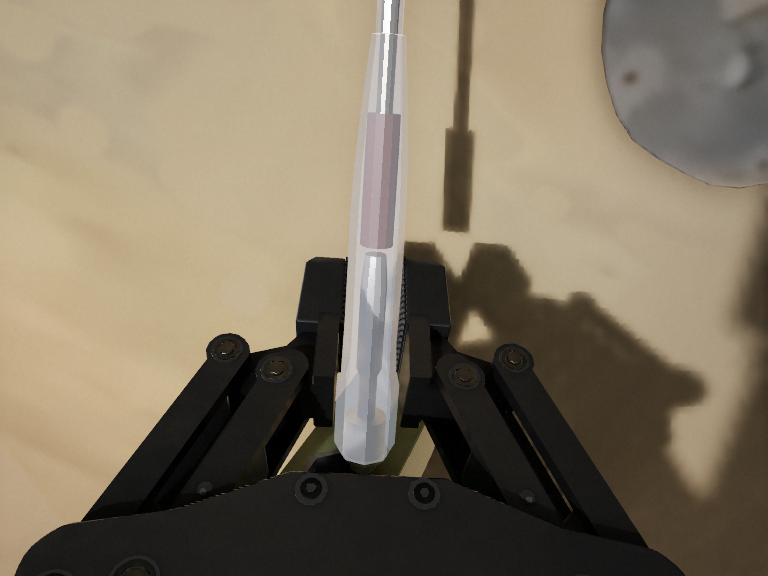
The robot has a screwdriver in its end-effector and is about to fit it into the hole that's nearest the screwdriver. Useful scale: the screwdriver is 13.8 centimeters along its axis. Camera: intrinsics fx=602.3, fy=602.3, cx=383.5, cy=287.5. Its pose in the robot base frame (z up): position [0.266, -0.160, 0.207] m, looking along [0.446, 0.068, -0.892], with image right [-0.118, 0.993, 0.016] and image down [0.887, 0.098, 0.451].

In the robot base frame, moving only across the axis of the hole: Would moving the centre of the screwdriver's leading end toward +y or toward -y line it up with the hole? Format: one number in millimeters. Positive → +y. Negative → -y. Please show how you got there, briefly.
Move to the right ≈ -5.5 mm, along [0.00, 1.00, 0.06]
Move away from the viewer ≈ -2.5 mm, along [0.00, 0.06, -1.00]
y: -5.5 × 1.0 + -2.5 × 0.06 = -5.6 mm
Final answer: -5.6
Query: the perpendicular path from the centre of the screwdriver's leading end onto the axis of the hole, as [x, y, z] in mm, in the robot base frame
[0.0, -5.6, 2.2]
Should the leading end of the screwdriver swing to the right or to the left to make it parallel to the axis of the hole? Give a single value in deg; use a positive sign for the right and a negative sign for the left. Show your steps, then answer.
Leading end at [362, 467]
50 mm back along its center line: [375, 263]
If it were straight, that would be at [388, 276]
The difference has a component of 14.9 px to the left
At about 4.94 px/mm, that's 14.9 / 4.94 = 3.0 mm
Its back end leans asin(3.0 / 50) = 3° that way, so its leading end points to the right
Final answer: -3
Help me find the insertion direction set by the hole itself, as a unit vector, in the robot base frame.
[1.00, 0.00, 0.00]
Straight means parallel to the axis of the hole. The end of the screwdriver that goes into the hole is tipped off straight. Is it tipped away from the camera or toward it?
toward
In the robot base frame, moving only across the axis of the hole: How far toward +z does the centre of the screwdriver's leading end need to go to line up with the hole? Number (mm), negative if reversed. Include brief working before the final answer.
Move to the right ≈ -5.5 mm, along [0.00, 1.00, 0.06]
Move away from the viewer ≈ -2.5 mm, along [0.00, 0.06, -1.00]
z: -5.5 × 0.06 + -2.5 × -1.0 = 2.2 mm
Final answer: 2.2
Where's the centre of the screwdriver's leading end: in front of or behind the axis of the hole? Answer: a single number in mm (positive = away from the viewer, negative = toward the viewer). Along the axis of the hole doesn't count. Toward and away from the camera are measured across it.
2.5
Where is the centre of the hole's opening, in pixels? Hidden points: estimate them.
[338, 475]
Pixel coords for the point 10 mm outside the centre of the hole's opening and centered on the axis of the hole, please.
[341, 442]
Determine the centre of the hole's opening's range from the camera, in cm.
14.6 cm
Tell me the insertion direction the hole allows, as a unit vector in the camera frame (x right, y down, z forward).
[-0.12, 0.89, 0.45]
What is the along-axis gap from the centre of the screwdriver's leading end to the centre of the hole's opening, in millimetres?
0.9 mm
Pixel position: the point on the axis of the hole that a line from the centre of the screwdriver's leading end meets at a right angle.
[338, 472]
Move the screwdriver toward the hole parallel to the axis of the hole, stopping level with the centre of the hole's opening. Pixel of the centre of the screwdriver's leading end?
[362, 470]
